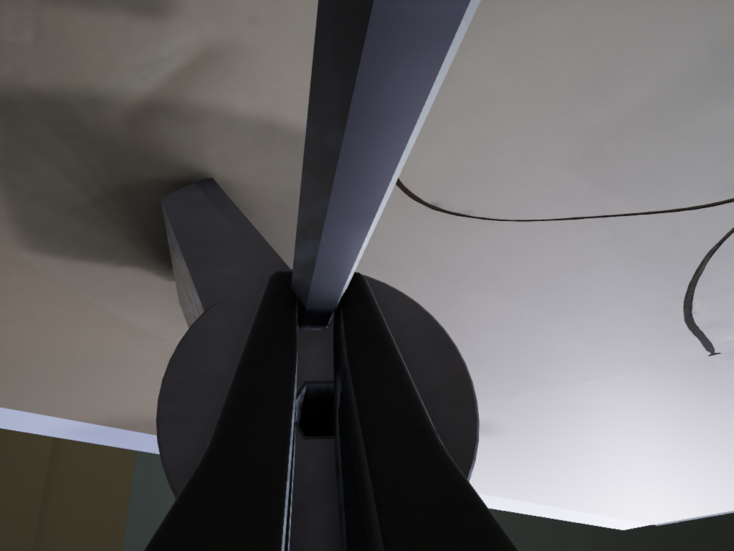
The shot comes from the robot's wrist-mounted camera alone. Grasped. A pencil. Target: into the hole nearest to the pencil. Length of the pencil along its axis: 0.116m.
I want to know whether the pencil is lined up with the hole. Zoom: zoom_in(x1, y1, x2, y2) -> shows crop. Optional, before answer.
zoom_in(80, 190, 440, 550)
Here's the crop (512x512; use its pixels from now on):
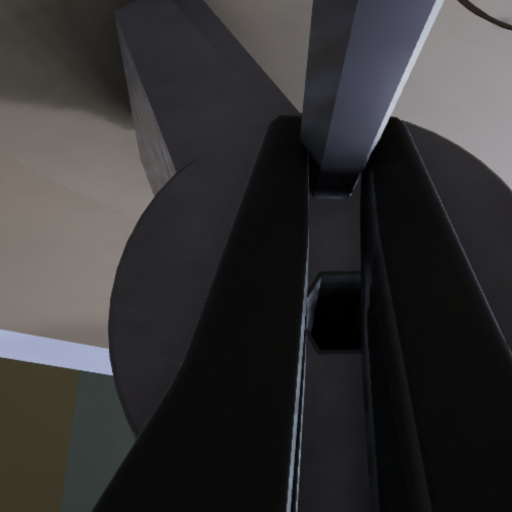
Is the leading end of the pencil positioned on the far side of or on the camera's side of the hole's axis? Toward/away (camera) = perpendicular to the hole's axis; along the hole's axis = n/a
far side
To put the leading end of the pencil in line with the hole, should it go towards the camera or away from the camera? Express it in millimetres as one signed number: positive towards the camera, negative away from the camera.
5.3
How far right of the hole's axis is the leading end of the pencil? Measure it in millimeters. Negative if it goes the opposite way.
-4.7
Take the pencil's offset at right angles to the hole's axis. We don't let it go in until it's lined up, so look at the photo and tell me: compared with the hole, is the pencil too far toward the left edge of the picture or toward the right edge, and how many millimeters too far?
Toward the left edge, 4.7 mm
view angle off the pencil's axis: 9°
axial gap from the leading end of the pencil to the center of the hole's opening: 27.8 mm
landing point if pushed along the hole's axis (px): [315, 263]
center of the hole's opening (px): [344, 311]
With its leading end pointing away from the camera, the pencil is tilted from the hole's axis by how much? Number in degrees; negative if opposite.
16
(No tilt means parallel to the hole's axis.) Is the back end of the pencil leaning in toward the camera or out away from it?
toward
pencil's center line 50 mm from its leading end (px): [367, 38]
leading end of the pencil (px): [331, 169]
